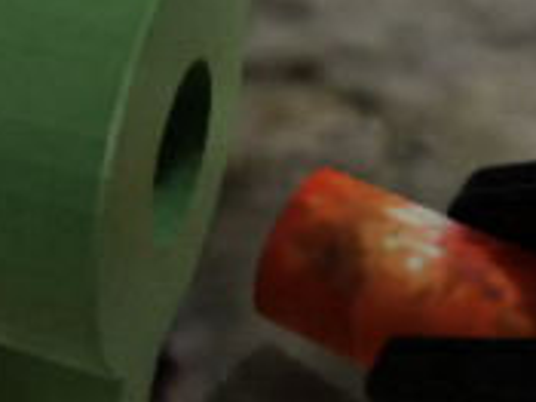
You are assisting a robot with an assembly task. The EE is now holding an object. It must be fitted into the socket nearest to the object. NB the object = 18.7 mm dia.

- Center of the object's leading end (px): (296, 243)
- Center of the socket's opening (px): (183, 152)
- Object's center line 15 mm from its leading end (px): (422, 301)
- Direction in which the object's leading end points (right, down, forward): [-0.74, -0.36, 0.56]
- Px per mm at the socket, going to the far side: 2.2
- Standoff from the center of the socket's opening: 12.7 mm
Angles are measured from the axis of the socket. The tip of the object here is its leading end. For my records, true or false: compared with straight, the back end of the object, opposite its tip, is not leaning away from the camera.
True
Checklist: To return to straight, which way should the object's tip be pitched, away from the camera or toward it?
The tip should be pitched 13° toward the camera.
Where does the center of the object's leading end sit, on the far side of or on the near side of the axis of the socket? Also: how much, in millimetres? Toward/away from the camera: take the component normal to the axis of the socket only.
11.0 mm to the far side
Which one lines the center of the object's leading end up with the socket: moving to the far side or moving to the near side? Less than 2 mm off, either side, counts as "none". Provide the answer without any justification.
Near side
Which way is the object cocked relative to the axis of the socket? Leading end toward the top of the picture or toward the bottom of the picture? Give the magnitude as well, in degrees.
10° up
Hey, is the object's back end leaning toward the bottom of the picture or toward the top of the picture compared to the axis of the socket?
Down
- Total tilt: 17°
